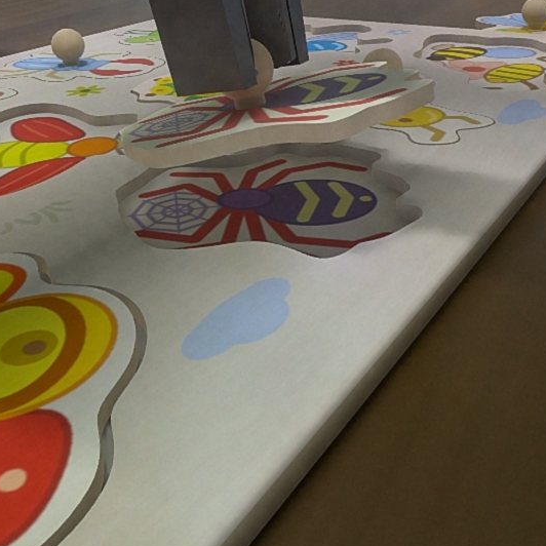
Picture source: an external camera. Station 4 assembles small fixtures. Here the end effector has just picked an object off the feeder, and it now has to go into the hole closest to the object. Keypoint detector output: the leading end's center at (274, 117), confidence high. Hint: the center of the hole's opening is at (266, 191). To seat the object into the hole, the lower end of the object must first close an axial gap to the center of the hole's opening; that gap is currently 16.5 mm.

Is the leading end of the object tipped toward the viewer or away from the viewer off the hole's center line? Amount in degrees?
6.3 degrees toward
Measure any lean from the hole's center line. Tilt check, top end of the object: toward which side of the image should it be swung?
Right
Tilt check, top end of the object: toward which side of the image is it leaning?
Left
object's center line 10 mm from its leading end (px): (263, 69)
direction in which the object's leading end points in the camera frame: [0.21, 0.93, 0.31]
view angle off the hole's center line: 65.5 degrees
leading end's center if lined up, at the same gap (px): (262, 118)
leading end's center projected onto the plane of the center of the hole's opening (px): (277, 190)
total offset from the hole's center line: 2.5 mm
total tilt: 11.3 degrees
